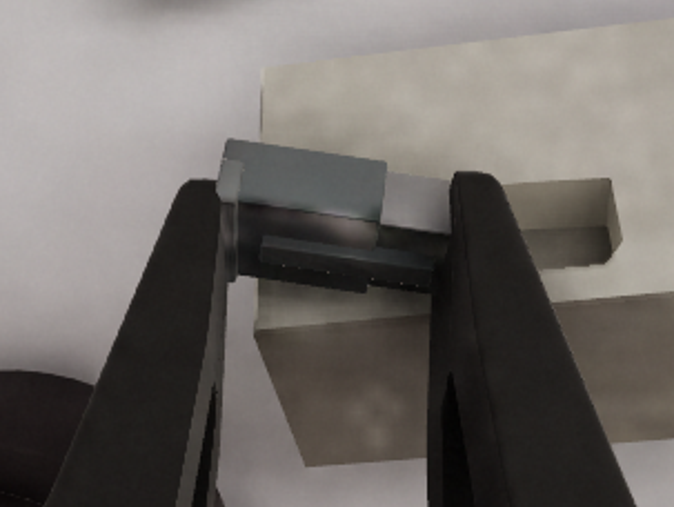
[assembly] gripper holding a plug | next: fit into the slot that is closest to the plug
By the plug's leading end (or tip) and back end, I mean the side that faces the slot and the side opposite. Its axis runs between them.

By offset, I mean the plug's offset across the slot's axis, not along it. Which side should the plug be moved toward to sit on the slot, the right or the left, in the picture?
right
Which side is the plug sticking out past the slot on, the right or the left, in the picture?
left
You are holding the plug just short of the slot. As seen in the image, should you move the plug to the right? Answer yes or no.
Yes
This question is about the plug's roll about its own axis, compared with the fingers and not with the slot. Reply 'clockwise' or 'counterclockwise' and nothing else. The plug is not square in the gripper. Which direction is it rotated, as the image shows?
clockwise
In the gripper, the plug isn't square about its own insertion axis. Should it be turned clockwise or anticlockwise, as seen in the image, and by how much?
anticlockwise, 7°
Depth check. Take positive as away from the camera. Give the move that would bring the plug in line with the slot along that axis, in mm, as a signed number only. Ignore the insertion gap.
+3.6
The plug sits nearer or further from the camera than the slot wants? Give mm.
Nearer, 3.6 mm.
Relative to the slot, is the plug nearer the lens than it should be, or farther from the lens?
Nearer
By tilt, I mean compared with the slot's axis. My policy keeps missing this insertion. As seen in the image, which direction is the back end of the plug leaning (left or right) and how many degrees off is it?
Right, 12 degrees
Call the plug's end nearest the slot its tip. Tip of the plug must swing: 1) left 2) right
2
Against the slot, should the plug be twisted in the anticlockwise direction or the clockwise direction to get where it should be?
anticlockwise
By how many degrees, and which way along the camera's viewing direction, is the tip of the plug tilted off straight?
5° away from the camera
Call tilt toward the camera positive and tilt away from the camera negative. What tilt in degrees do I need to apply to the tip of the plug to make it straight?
+5°
